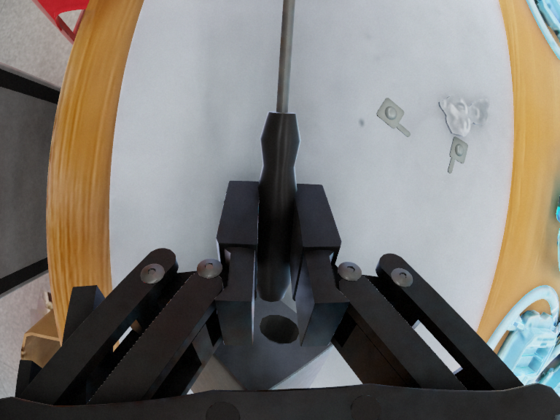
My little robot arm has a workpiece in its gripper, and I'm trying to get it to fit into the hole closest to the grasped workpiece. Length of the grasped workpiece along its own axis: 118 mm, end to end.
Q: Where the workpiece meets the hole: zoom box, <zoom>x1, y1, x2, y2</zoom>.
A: <zoom>120, 140, 370, 390</zoom>
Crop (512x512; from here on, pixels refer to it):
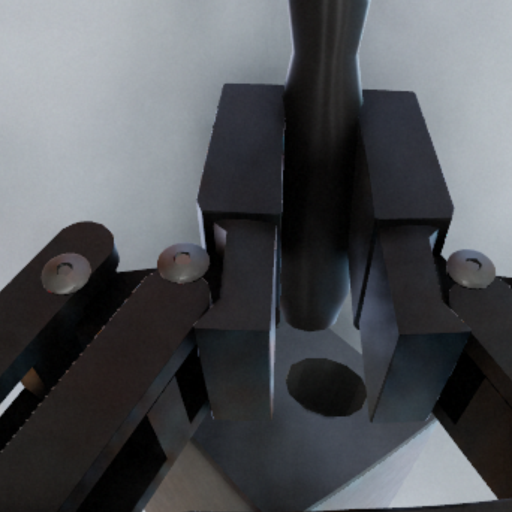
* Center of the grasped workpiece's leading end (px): (309, 317)
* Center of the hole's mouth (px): (326, 386)
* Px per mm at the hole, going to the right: 6.7
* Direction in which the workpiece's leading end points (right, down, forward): [-0.06, 0.91, 0.42]
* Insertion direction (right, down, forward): [-0.25, 0.91, 0.33]
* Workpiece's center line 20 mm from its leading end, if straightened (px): (347, 193)
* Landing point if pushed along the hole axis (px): (292, 372)
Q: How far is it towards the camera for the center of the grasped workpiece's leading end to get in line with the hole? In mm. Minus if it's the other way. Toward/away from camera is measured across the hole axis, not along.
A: 1
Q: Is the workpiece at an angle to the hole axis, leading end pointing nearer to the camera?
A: No
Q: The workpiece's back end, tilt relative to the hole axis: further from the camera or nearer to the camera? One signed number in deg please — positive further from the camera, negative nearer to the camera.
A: -7.0
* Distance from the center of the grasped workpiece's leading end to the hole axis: 6 mm
